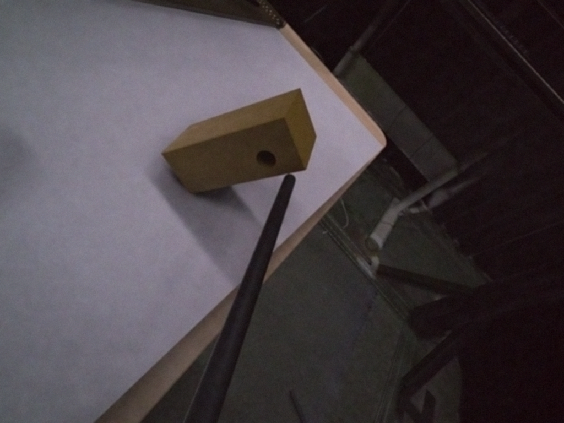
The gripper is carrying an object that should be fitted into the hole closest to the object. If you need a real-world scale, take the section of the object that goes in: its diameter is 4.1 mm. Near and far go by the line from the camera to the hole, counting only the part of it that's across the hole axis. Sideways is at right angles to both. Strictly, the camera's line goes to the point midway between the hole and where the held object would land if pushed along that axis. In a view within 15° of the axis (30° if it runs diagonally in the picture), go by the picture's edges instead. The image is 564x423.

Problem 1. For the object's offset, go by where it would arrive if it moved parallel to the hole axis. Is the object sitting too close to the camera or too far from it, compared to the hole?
Too far
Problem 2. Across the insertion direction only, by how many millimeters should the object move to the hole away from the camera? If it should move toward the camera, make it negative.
-1.3 mm
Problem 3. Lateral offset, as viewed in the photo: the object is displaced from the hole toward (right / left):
Right
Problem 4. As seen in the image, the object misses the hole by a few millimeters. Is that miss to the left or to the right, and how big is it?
To the right, 9.4 mm
